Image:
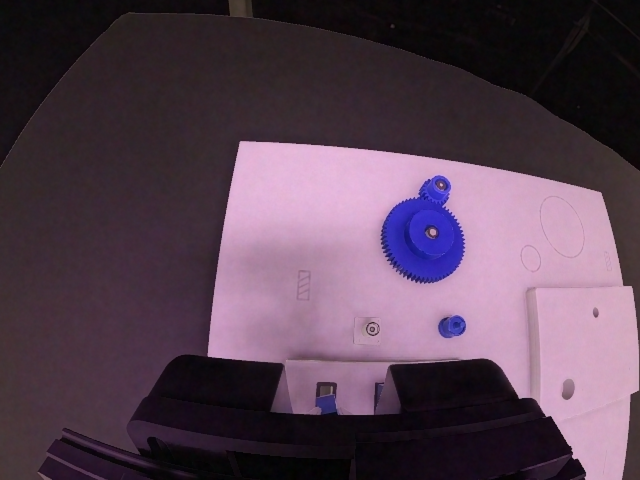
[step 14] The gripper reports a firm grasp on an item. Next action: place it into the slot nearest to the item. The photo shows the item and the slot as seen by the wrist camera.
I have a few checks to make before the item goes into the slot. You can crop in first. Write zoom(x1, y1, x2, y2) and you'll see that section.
zoom(260, 350, 360, 450)
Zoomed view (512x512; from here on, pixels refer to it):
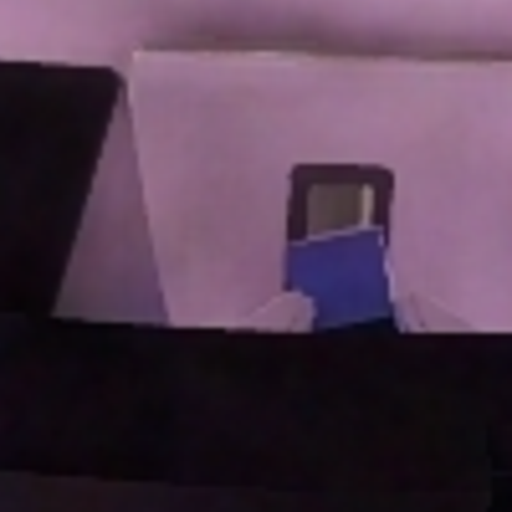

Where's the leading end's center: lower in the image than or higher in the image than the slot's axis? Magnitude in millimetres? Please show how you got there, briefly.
Leading end at (353, 311), slot at (337, 265)
Gap along the axis ≈ 17.9 mm
Pushed straight in, it lands at (338, 286)
Its miss has a component of 21.2 px toward the bottom of the picture
Scale that way ≈ 8.18 px/mm
Offset = 21.2 / 8.18 = 2.6 mm
So: 2.6 mm lower

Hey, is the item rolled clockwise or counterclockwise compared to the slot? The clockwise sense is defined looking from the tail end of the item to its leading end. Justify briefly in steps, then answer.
Across its leading end, its midline runs from (323, 317) to (384, 305)
Matched to the slot, that would run from (322, 310) to (385, 312)
So it's rolled about 14° counterclockwise
So: Counterclockwise

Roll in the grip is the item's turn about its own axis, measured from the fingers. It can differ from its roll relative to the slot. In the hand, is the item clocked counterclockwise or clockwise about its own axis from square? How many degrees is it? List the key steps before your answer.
Across its leading end, its midline runs from (323, 317) to (384, 305)
Square in the fingers, that would run from (322, 311) to (385, 312)
So it's rolled about 13° counterclockwise
So: 13° counterclockwise

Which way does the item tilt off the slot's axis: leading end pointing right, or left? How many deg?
5° right

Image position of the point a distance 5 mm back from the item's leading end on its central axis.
(354, 322)

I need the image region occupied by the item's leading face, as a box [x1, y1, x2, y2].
[305, 225, 402, 396]

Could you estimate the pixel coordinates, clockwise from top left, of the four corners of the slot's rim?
(309, 183), (373, 185), (365, 344), (301, 343)

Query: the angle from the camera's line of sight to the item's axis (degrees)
13
